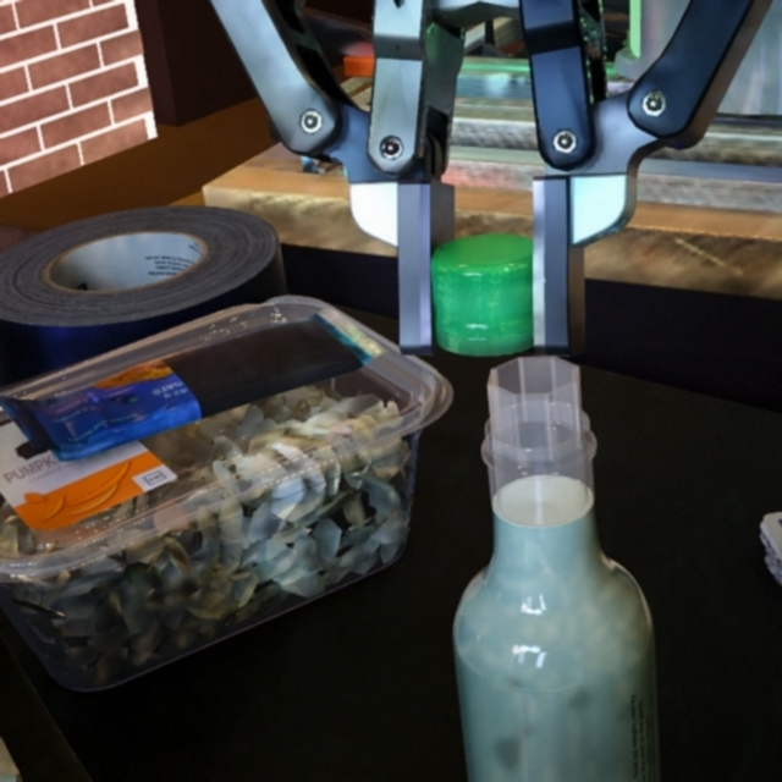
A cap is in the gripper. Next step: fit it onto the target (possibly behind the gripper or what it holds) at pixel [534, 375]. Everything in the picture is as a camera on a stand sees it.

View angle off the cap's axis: 69°
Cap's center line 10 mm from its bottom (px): [489, 292]
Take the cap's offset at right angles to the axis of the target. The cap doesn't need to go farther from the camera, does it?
No, it doesn't.
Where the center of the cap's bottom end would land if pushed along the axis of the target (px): [495, 367]
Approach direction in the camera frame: [0.11, 0.89, 0.45]
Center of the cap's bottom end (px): [492, 335]
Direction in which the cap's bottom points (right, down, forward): [0.09, 0.92, 0.39]
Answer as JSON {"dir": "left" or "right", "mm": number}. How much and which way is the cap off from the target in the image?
{"dir": "left", "mm": 8.3}
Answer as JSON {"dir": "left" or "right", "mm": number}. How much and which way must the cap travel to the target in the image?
{"dir": "right", "mm": 8.3}
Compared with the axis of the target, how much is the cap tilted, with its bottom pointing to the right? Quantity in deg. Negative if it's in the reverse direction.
-1
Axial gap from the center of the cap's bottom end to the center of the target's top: 7.7 mm
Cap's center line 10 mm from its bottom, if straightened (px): [488, 293]
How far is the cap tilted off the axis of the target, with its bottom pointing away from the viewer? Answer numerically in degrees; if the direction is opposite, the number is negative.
-4
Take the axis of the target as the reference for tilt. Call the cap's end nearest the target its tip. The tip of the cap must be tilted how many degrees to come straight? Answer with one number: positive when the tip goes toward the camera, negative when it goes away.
-4°
